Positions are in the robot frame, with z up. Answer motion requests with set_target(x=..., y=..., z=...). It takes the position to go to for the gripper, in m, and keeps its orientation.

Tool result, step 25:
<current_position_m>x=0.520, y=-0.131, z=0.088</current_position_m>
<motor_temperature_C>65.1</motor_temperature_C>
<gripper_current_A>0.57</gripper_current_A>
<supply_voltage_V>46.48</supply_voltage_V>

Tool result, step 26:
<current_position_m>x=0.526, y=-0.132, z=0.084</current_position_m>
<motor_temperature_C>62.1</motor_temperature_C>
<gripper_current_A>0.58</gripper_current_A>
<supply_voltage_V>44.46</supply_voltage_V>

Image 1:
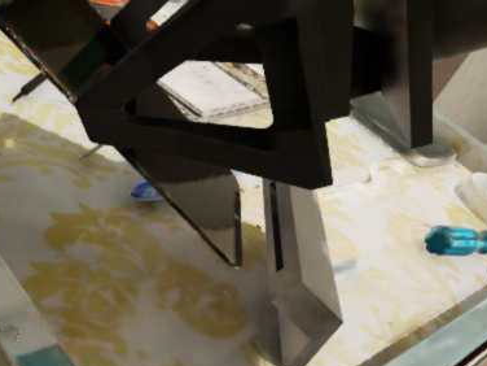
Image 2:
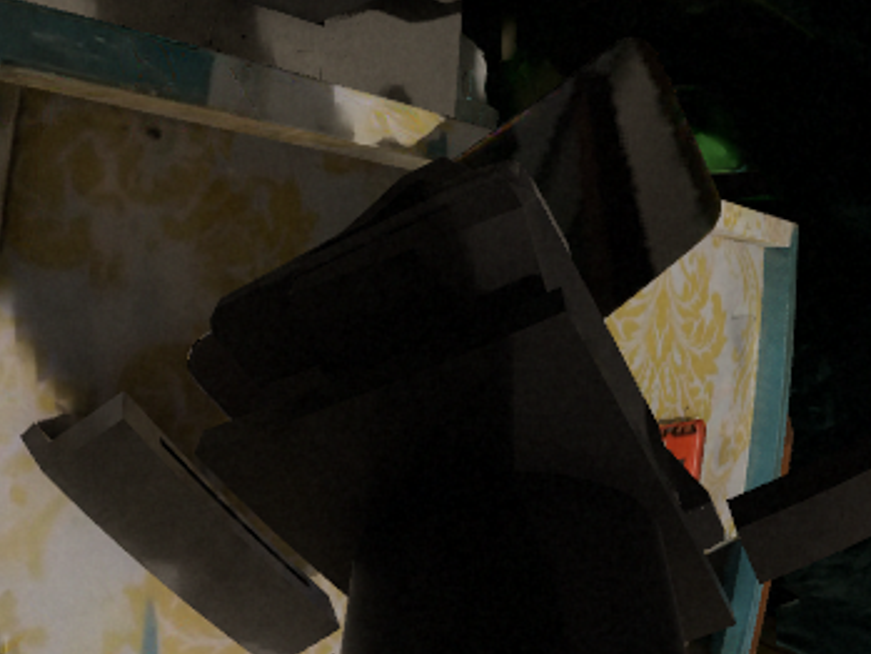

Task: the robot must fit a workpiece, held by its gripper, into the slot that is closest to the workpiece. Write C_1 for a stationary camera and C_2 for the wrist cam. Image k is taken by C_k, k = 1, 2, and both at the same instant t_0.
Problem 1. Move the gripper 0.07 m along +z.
set_target(x=0.526, y=-0.132, z=0.154)
